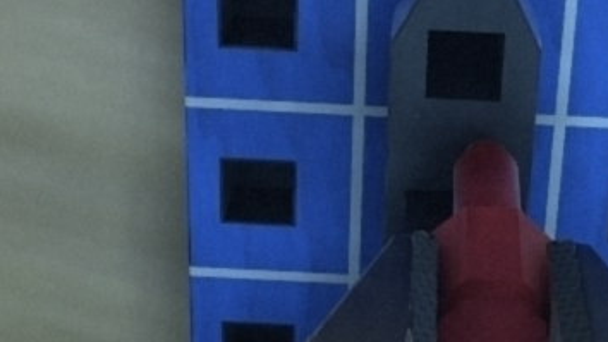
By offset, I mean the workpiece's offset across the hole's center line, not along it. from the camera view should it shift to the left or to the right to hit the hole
to the left

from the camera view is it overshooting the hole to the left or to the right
to the right

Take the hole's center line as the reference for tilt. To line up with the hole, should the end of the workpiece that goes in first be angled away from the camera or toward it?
away

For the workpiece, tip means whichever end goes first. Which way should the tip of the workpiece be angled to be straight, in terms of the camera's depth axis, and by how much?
Away from the camera, 4°

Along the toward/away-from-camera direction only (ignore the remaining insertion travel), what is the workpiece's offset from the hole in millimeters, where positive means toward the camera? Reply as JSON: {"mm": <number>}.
{"mm": -9}

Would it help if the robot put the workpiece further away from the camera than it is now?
No

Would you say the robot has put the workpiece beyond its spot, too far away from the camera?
Yes
